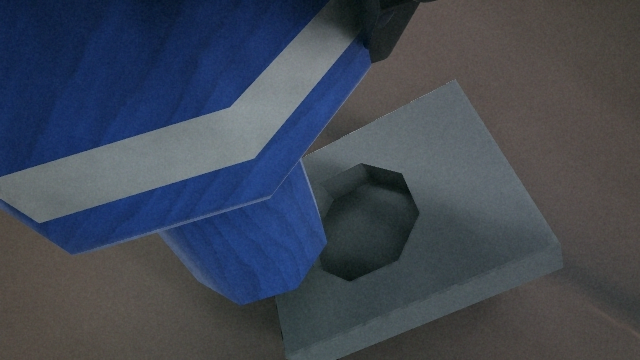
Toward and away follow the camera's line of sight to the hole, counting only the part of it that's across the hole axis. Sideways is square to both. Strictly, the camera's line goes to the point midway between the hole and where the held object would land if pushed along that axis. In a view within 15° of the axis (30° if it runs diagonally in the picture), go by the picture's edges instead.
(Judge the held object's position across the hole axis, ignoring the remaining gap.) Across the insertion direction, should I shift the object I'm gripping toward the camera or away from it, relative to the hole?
I should shift it toward the camera.
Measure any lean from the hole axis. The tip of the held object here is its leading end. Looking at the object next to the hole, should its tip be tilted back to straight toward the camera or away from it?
Its tip should be tilted back toward the camera.
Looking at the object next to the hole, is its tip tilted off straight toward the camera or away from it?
Its tip is tilted off away from the camera.
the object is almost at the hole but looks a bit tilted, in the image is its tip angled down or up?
its tip is angled down.
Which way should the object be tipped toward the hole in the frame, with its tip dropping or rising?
rising
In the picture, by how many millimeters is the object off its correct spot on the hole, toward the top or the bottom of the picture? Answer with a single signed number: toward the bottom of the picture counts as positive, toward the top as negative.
+22.1 mm
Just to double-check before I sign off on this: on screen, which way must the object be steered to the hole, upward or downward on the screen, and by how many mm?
Upward, 22.1 mm
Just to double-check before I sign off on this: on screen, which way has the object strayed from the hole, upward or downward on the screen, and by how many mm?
Downward, 22.1 mm
